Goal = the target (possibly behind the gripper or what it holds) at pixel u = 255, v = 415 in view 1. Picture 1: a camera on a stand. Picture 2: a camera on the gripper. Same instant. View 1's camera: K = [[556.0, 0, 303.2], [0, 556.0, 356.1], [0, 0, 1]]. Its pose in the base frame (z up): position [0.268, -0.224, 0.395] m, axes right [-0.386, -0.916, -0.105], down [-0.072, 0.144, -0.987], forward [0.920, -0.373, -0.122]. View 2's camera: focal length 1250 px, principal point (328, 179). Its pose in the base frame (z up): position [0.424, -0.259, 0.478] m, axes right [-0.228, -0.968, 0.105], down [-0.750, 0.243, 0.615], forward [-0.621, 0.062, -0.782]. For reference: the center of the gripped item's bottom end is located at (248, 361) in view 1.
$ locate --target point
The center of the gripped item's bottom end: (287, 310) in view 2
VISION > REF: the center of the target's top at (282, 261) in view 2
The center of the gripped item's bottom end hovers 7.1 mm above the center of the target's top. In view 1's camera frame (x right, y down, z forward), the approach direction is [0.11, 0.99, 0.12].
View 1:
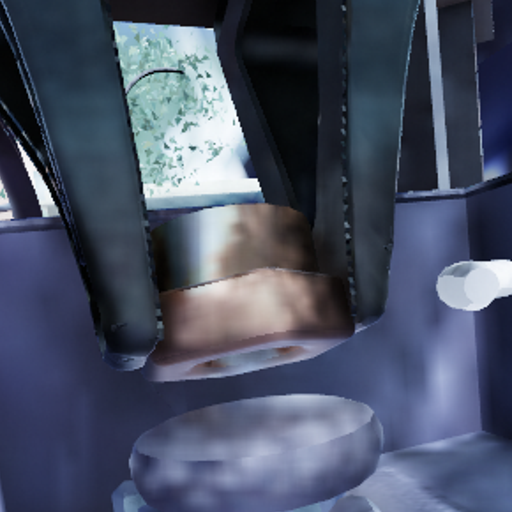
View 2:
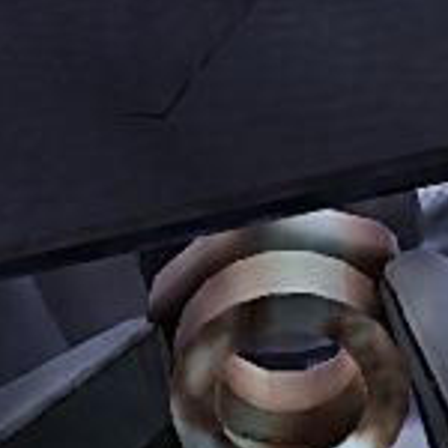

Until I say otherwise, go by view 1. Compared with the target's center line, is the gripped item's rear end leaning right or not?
No
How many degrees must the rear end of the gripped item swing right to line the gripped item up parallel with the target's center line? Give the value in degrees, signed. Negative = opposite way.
4
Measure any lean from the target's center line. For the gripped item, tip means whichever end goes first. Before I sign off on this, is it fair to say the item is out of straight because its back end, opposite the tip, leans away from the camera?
Yes
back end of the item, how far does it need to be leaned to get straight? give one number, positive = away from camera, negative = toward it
-14°
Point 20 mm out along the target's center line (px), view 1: (236, 257)
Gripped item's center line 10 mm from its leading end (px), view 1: (234, 285)
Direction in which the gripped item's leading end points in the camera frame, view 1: [0.20, 0.97, -0.12]
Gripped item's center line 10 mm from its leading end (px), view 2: (289, 362)
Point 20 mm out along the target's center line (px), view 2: (298, 402)
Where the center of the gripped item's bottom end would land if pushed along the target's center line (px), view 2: (281, 263)
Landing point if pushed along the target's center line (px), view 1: (255, 416)
